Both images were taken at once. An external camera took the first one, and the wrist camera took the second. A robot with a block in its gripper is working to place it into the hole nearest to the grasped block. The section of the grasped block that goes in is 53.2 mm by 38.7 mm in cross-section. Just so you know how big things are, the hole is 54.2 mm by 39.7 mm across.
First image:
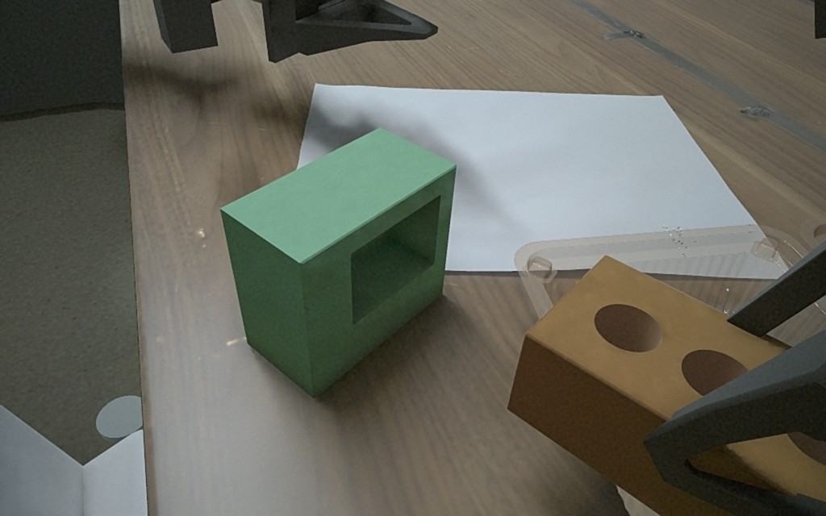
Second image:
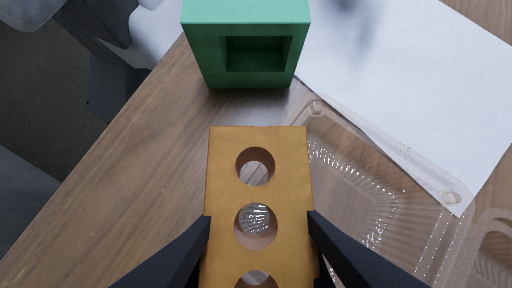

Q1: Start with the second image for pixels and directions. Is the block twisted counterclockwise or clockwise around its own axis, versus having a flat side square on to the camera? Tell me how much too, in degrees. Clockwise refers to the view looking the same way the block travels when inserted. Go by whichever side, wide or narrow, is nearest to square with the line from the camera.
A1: Clockwise, 2°

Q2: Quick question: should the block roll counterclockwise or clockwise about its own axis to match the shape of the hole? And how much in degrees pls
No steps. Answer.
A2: Counterclockwise, 1°

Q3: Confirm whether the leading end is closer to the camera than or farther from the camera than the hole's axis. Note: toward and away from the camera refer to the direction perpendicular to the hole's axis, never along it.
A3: Closer

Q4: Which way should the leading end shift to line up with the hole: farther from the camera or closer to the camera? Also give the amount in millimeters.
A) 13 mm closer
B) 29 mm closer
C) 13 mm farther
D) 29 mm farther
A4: C

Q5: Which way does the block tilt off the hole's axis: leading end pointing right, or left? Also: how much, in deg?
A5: 0°

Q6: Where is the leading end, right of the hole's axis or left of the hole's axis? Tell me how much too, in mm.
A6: 0 mm
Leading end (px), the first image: [556, 330]
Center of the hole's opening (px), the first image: [397, 259]
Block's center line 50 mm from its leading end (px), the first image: [696, 412]
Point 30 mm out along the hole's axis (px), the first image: [453, 293]
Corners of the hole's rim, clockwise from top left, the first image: [350, 254], [440, 194], [434, 263], [352, 325]
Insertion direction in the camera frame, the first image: [-0.76, -0.46, 0.47]
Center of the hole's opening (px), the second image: [255, 56]
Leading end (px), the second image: [256, 136]
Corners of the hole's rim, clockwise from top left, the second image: [218, 35], [293, 35], [284, 71], [226, 72]
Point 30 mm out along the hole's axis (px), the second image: [256, 87]
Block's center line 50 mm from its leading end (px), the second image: [257, 220]
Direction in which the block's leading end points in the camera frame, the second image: [-0.01, -0.96, 0.29]
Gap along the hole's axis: 75 mm
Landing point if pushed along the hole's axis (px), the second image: [255, 43]
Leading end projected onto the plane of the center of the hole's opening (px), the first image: [397, 236]

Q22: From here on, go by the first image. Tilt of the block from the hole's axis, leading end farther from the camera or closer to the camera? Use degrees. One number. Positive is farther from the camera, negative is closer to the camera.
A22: 1

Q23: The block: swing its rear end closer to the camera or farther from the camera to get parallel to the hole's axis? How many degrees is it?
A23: Farther, 1°
